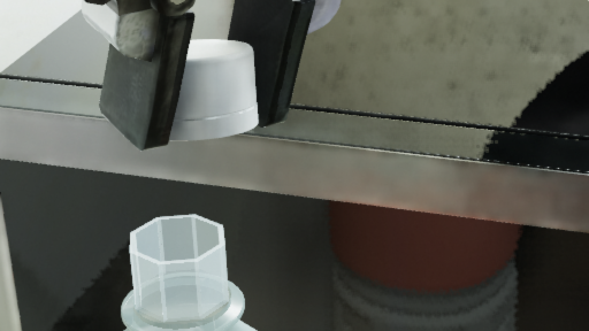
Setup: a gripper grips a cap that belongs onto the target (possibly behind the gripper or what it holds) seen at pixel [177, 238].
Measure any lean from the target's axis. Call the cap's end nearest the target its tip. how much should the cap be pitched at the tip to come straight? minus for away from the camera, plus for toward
-13°
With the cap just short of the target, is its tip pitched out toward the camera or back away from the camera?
Out toward the camera
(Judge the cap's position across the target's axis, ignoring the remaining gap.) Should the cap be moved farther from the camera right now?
No
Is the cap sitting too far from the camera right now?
Yes
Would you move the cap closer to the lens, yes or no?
Yes
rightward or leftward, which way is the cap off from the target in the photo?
rightward
